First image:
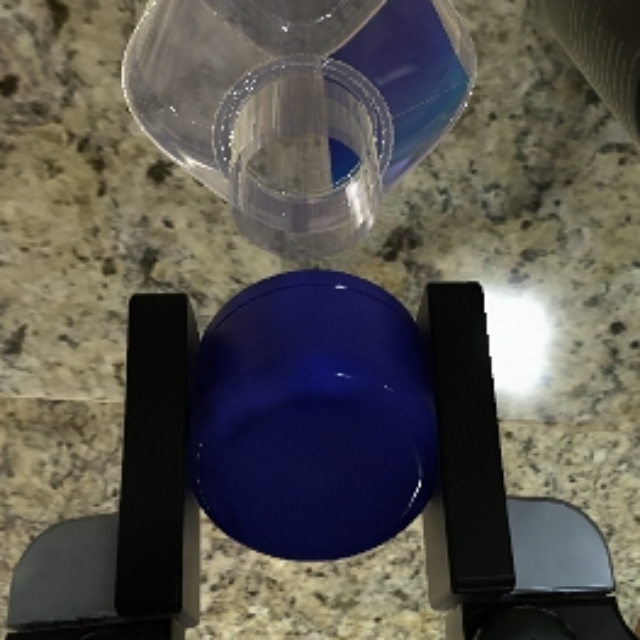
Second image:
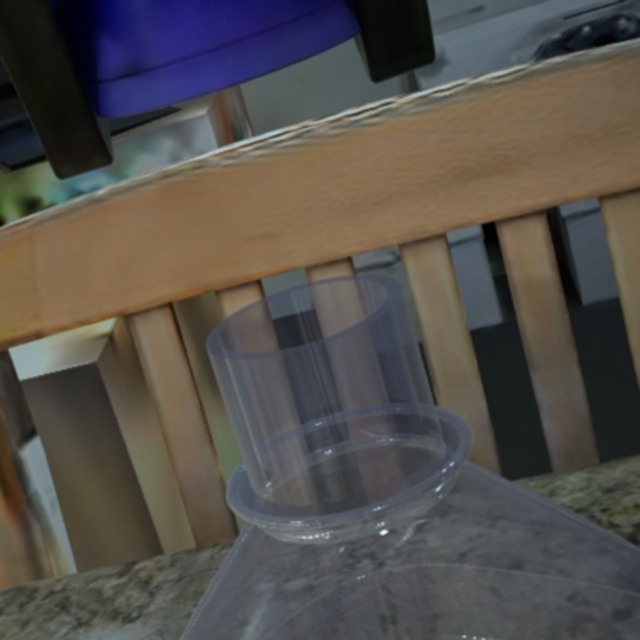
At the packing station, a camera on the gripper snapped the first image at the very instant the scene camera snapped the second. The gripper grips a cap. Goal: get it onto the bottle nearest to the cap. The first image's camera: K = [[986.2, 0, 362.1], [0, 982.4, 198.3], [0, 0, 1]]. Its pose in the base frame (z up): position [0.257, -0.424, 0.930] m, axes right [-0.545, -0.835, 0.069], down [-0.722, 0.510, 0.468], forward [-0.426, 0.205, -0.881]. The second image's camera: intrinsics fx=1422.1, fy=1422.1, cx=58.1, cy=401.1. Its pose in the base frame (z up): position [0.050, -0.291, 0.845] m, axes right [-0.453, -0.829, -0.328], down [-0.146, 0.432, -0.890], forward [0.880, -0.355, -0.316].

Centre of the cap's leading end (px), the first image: (312, 367)
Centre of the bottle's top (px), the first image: (305, 194)
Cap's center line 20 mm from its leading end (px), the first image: (316, 465)
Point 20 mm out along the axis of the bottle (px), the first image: (307, 258)
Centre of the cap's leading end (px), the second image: (229, 71)
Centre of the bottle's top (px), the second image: (302, 315)
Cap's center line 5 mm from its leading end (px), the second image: (216, 27)
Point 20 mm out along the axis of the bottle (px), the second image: (257, 164)
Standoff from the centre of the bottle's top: 33 mm
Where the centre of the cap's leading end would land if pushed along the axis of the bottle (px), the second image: (310, 339)
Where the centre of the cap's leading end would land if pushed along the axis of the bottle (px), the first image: (307, 244)

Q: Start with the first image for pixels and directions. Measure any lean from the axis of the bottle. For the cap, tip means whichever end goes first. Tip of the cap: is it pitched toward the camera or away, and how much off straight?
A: Away, 2°

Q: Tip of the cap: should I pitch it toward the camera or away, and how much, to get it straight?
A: Toward, 2°

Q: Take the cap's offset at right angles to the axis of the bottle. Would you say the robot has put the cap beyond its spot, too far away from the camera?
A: Yes

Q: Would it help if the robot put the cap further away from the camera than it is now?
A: No

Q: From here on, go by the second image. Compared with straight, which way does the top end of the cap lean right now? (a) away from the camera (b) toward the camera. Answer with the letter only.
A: a

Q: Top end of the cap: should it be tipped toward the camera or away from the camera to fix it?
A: toward
